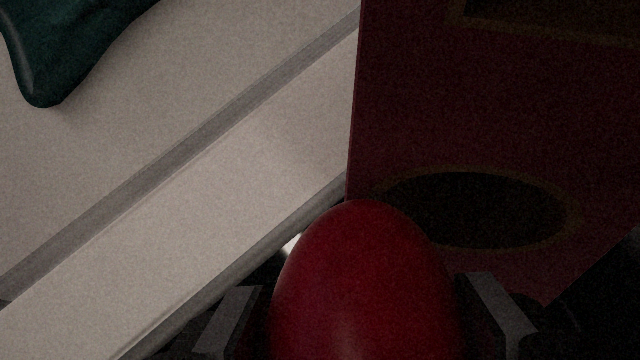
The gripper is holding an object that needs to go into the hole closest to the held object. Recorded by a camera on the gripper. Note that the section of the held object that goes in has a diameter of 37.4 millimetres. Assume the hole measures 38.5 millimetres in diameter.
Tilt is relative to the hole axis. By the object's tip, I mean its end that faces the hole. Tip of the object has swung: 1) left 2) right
1
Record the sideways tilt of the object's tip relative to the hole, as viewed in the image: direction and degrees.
Left, 9°
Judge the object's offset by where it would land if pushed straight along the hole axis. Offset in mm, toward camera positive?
3.6 mm
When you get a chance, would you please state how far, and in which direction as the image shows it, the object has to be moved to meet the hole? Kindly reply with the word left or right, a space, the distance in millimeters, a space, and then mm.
right 22.8 mm
